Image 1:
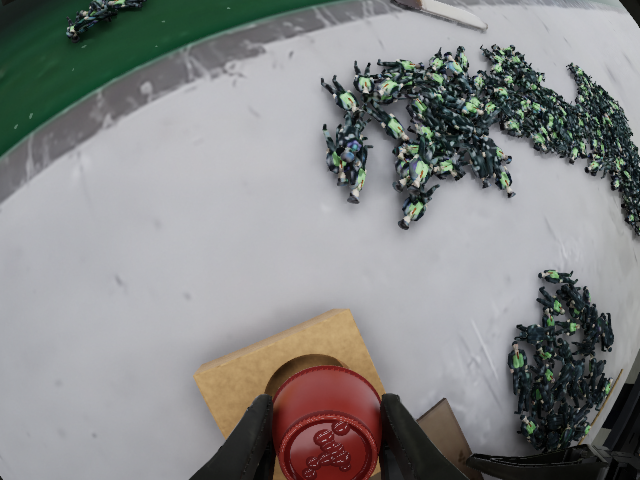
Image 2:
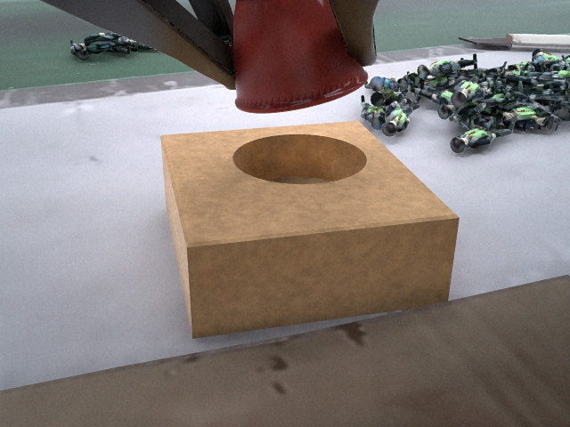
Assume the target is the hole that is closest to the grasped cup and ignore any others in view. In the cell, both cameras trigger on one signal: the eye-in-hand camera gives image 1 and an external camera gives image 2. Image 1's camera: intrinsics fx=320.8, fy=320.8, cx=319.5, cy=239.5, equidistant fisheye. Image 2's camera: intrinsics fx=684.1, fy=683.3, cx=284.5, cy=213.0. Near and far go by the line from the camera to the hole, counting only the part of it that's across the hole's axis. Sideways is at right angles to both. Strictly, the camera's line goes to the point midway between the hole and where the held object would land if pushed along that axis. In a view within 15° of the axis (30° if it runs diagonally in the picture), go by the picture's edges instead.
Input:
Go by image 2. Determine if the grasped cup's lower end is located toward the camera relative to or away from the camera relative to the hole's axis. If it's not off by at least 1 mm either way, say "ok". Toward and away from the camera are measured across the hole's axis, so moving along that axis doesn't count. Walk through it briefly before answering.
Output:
Image 2: leading end at (301, 91), hole at (299, 157)
Image 1: leading end at (326, 418), hole at (313, 402)
Let g be the gap along the axis, d the offset away from image 2's camera, and s the offset to the right in image 2
s ≈ 0.2 mm
In image 2 it looks 18.8 mm out along the axis: 0.93 g + 0.37 d = 18.8
In image 1 it looks 7.3 mm out along the axis: 0.35 g - 0.85 d + 0.39 s = 7.3
Solving: g = 20.3 mm, d = -0.1 mm
Answer: ok
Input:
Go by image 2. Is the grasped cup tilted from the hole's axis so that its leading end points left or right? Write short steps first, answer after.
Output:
Leading end at (301, 91)
20 mm back along its center line: (286, 21)
If it were straight, that would be at (302, 20)
The difference has a component of 16.0 px left
At about 3.64 px/mm, that's 16.0 / 3.64 = 4.4 mm
Its back end leans asin(4.4 / 20) = 13° that way, so its leading end points right
Answer: right
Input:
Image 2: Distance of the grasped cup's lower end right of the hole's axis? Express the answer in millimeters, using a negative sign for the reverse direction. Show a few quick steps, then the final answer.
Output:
Leading end at (301, 91), hole at (299, 157)
Gap along the axis ≈ 20.4 mm
Pushed straight in, it lands at (300, 157)
Its miss has a component of 0.7 px right
Scale that way ≈ 3.33 px/mm
Offset = 0.7 / 3.33 = 0.2 mm
Answer: 0.2
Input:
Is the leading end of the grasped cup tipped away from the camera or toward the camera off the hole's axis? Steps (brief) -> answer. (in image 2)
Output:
Leading end at (301, 91)
20 mm back along its center line: (286, 21)
If it were straight, that would be at (302, 20)
The difference has a component of 0.6 px away from the camera
At about 0.7 px/mm, that's 0.6 / 0.7 = 0.9 mm
Its back end leans asin(0.9 / 20) = 3° that way, so its leading end points toward the camera
Answer: toward
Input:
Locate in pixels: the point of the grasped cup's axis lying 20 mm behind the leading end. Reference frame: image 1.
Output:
(327, 441)
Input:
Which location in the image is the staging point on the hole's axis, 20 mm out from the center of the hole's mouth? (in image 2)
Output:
(300, 92)
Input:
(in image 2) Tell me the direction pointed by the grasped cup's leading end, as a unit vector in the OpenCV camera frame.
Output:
[0.21, 0.89, 0.39]
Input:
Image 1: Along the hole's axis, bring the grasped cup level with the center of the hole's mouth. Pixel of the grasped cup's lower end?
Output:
(314, 402)
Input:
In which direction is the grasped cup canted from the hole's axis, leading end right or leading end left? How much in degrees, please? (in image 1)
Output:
11° right
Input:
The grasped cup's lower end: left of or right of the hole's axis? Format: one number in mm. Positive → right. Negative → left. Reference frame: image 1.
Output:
0.1
